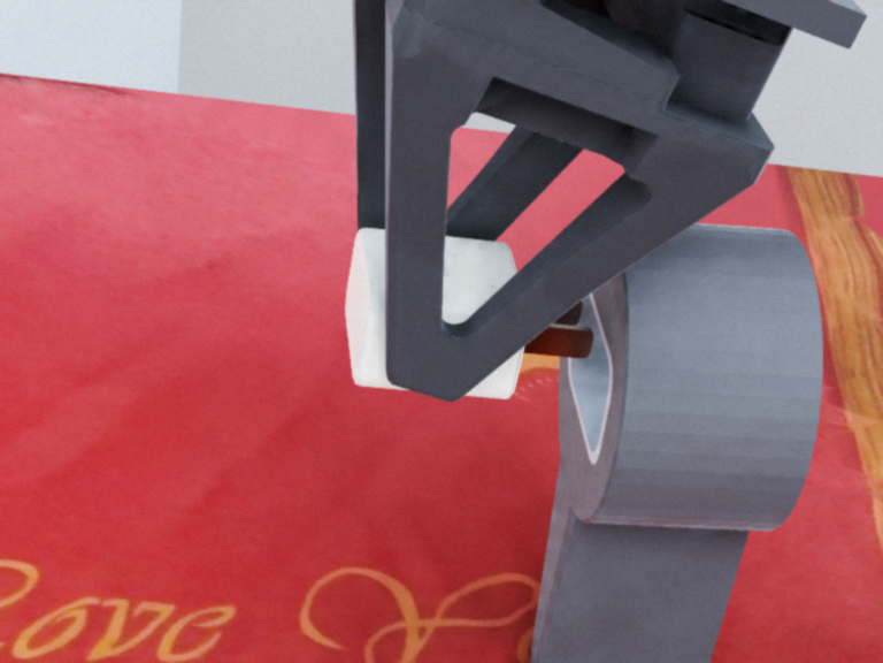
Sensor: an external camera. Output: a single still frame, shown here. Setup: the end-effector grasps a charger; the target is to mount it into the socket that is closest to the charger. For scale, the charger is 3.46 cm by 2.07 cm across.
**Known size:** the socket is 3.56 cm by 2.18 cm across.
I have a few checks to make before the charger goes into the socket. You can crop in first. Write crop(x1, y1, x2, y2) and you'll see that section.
crop(280, 160, 670, 550)
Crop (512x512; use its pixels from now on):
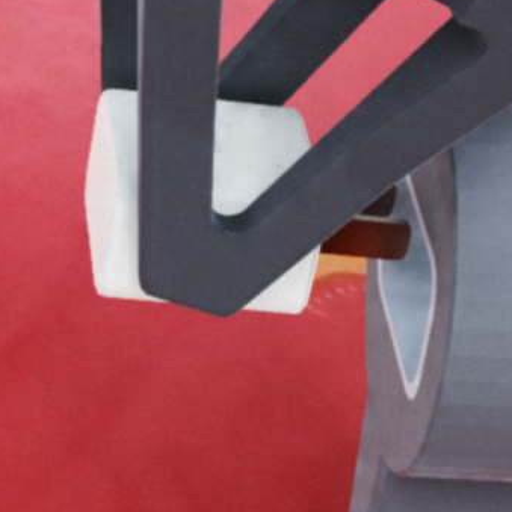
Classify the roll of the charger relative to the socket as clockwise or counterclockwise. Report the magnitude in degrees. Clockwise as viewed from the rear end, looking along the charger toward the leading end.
counterclockwise, 2°
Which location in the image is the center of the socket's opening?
[405, 274]
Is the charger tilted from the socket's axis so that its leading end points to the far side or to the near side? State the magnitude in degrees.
far side, 2°
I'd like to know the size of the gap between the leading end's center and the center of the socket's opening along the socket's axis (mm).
3.3 mm
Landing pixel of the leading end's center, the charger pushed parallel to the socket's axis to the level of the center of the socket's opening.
[422, 220]
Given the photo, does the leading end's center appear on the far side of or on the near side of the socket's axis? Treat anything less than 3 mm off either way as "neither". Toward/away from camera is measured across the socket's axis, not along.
near side
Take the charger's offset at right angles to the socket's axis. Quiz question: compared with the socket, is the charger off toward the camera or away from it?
Toward it
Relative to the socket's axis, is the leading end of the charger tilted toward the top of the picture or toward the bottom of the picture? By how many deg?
down, 2°
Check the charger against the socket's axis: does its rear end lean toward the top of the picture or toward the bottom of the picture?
up
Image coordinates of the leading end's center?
[400, 219]
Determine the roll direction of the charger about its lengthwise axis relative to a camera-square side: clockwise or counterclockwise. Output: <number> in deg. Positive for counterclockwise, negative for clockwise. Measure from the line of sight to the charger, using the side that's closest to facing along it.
-29
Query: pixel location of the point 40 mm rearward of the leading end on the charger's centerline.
[139, 193]
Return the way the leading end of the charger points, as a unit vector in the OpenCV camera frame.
[0.98, 0.10, 0.17]
